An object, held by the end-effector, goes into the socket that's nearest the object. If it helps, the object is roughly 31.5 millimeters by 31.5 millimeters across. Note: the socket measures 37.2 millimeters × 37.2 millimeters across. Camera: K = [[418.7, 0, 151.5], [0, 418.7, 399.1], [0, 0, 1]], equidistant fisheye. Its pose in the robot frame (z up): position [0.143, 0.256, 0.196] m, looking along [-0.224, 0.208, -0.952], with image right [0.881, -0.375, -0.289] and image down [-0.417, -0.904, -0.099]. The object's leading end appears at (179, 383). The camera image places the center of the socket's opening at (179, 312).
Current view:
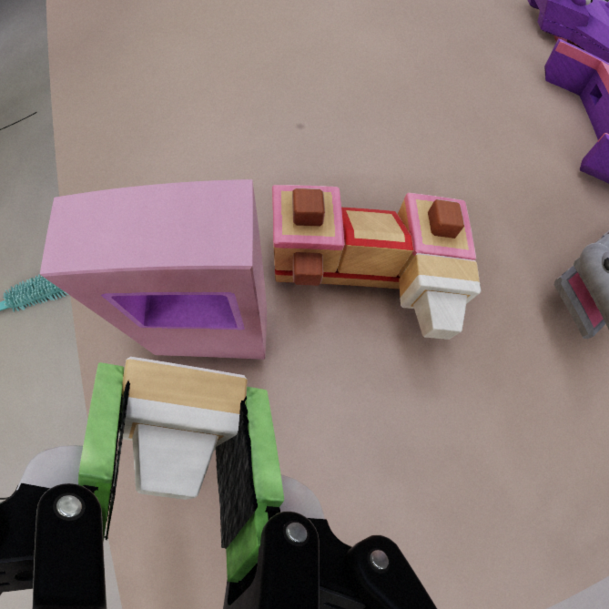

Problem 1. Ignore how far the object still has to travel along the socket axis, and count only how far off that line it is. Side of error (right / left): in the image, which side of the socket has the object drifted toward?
Right

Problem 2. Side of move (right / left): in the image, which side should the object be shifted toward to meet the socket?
Left

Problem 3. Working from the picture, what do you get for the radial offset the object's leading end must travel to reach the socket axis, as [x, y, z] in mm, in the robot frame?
[-6.0, 3.2, -20.4]

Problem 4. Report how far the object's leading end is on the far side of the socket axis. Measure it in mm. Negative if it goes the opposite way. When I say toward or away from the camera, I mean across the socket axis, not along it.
-21.5

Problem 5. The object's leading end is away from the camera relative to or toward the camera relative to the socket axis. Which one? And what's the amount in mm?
Toward, 21.5 mm

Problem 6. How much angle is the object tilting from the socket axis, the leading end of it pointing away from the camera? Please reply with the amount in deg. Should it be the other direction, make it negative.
11

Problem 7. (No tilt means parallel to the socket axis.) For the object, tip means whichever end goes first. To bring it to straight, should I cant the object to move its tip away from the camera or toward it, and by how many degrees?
Tip toward the camera, 11°

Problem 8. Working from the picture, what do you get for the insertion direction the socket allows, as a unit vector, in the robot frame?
[0.47, 0.88, 0.00]

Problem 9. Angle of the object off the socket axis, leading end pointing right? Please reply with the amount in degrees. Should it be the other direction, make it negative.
2

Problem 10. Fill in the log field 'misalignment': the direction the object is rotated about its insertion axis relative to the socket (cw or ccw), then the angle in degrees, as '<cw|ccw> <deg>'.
cw 21

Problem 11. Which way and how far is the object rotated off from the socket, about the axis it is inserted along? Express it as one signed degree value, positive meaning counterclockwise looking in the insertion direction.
-21°

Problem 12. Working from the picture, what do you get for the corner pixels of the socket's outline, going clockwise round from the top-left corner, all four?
(109, 296), (226, 295), (237, 328), (144, 326)

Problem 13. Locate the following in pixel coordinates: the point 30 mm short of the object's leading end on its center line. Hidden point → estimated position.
(165, 488)

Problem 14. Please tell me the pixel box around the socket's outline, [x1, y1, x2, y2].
[109, 295, 237, 328]

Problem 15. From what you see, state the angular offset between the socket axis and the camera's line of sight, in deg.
73 deg

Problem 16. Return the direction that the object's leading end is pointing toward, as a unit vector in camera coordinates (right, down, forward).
[0.13, -0.95, 0.27]

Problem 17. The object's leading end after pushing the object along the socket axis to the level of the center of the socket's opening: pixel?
(185, 292)

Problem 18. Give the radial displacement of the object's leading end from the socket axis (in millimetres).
21.5 mm
